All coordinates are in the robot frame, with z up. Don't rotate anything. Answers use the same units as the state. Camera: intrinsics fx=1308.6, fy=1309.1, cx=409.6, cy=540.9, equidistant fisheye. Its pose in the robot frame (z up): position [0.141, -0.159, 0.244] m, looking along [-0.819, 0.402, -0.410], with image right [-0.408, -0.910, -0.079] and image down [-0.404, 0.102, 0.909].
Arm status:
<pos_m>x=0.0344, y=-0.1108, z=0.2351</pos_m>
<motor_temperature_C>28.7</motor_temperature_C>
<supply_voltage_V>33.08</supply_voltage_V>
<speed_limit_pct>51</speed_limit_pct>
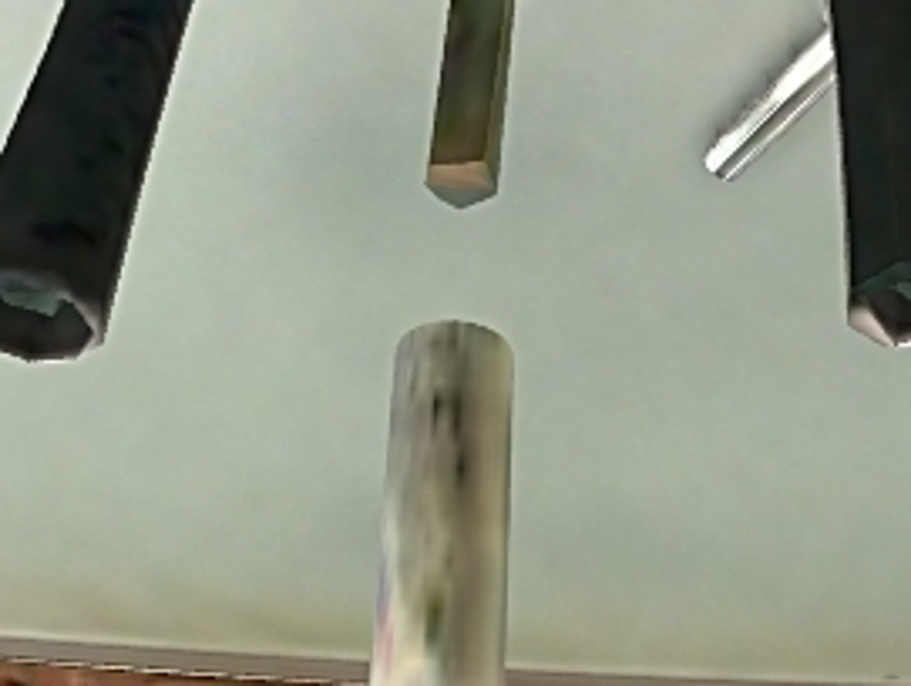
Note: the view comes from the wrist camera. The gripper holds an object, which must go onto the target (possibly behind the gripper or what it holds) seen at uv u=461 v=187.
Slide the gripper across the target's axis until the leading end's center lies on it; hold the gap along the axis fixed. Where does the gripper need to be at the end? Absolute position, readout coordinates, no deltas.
x=0.0363, y=-0.1111, z=0.2351

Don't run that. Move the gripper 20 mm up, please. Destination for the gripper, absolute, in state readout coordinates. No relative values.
x=0.0344, y=-0.1108, z=0.2551
